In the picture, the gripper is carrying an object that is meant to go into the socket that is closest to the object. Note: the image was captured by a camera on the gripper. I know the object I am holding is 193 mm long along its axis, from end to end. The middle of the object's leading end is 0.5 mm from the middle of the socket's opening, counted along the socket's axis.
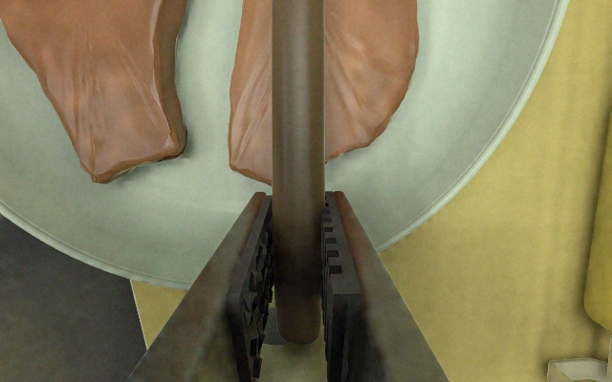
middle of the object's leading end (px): [299, 334]
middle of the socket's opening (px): [273, 324]
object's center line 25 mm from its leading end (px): [298, 261]
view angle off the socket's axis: 49.6 degrees
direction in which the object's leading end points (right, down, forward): [0.00, 0.96, 0.26]
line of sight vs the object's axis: 43.1 degrees
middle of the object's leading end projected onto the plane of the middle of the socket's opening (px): [299, 336]
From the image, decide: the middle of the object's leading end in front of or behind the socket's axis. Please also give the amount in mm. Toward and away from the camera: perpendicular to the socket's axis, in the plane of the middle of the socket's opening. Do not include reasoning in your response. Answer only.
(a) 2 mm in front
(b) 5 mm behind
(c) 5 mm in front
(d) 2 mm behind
c
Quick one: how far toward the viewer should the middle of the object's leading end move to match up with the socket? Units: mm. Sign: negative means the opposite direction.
-5
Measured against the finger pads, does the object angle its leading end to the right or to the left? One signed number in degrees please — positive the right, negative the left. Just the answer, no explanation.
-0.7
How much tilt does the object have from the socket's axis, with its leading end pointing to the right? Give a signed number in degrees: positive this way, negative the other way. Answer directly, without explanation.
1.2
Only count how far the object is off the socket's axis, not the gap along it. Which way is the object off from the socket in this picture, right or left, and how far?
Right, 8 mm
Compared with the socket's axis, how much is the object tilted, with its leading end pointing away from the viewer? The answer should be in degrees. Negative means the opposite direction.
4.4
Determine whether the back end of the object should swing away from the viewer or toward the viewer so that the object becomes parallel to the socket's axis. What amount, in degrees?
4.4 degrees away
